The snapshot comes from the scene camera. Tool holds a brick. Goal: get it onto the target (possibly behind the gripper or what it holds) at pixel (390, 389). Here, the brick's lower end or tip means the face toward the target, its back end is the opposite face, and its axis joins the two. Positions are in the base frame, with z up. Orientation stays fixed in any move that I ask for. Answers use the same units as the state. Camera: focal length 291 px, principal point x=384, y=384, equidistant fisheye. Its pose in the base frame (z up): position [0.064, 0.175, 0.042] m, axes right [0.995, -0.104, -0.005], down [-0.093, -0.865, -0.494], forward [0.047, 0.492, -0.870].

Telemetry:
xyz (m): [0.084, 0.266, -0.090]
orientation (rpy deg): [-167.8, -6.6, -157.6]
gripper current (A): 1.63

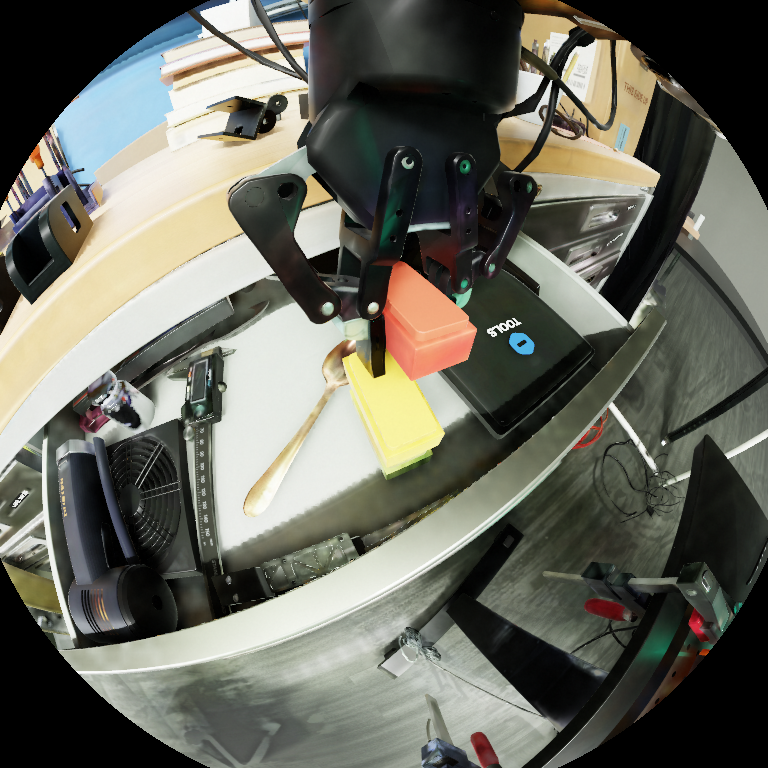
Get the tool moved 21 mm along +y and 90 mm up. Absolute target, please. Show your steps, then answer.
Now at [0.084, 0.266, -0.090]
Move by [0.000, 0.021, 0.090]
x: 0.084 + 0.000 = 0.084
y: 0.266 + 0.021 = 0.287
z: -0.090 + 0.090 = 0.000
Answer: [0.084, 0.287, 0.000]

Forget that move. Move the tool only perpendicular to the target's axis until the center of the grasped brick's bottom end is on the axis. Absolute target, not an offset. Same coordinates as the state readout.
[0.073, 0.241, -0.090]

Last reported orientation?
[-167.8, -6.6, -157.6]
